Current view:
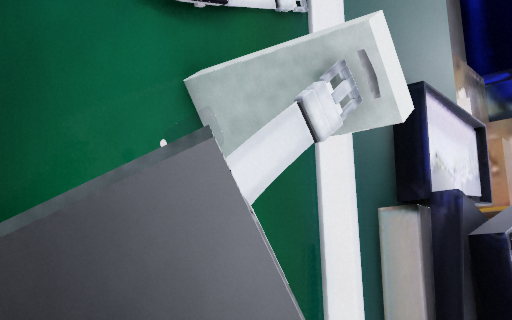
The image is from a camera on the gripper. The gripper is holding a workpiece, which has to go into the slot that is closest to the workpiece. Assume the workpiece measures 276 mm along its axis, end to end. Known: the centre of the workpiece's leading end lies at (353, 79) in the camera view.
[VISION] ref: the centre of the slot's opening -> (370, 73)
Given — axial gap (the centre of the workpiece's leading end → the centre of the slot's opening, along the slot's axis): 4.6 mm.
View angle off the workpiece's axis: 41°
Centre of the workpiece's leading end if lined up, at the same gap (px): (366, 77)

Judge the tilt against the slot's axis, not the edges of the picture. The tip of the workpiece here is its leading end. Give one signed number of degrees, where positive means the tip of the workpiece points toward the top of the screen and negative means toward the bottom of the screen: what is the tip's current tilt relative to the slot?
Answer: 9

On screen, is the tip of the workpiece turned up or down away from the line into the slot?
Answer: up

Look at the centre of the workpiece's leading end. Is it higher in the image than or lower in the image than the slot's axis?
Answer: Lower
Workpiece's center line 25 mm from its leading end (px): (321, 107)
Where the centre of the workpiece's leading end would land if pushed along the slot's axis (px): (357, 76)
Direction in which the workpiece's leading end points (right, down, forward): [0.61, -0.52, 0.60]

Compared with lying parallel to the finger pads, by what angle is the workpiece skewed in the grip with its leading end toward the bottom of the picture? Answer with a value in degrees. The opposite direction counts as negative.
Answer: -1

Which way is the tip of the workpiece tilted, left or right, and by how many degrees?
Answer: Right, 9 degrees

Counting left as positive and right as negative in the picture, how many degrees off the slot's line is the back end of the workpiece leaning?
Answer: 9°
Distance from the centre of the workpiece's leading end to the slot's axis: 6 mm
